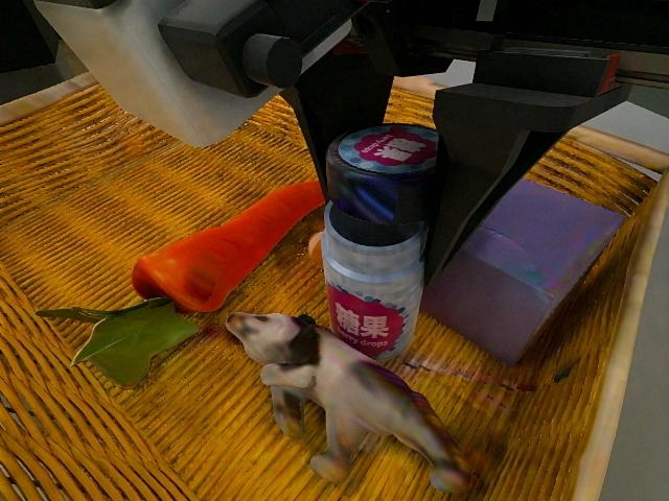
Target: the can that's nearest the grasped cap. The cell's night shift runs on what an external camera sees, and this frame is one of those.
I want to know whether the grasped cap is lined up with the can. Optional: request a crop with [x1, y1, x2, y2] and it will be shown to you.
[290, 80, 500, 290]
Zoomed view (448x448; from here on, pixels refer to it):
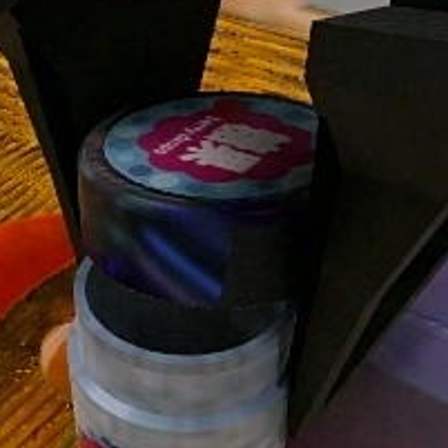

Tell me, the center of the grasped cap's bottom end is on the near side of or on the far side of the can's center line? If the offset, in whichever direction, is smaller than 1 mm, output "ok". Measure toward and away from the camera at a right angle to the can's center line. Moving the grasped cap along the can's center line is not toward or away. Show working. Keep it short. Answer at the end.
Bottom at (217, 231), can at (184, 284)
Gap along the axis ≈ 4.6 mm
Pushed straight on, it lands at (215, 251)
Its miss has a component of 34.3 px to the far side
Scale that way ≈ 3.48 px/mm
Offset = 34.3 / 3.48 = 9.9 mm
Final answer: far side

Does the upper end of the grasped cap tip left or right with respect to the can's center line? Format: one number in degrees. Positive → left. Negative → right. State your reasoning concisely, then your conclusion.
Bottom at (217, 231)
10 mm back along its center line: (219, 180)
If it were straight, that would be at (220, 184)
The difference has a component of 0.7 px left
At about 5.81 px/mm, that's 0.7 / 5.81 = 0.1 mm
Its upper end leans asin(0.1 / 10) = 1° that way, so its bottom points right
Final answer: 1

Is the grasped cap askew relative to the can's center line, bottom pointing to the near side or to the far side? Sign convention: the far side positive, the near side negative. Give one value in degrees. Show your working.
If it were straight, the grasped cap would be seen about 53° from end-on
It's seen about 60° from end-on
Its upper end leans 60 - 53 = 7° to the far side, so its bottom points to the near side
Final answer: -7

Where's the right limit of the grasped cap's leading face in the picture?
(356, 234)

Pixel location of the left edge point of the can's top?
(73, 279)

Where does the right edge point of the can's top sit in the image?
(300, 288)

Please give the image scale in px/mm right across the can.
5.6

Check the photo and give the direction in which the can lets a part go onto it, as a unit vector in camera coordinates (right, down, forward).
[0.05, 0.70, 0.72]

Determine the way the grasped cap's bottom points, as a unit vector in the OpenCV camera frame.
[0.05, 0.77, 0.63]

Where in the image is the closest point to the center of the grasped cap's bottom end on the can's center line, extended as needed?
(185, 264)

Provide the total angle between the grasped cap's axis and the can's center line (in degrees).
6°
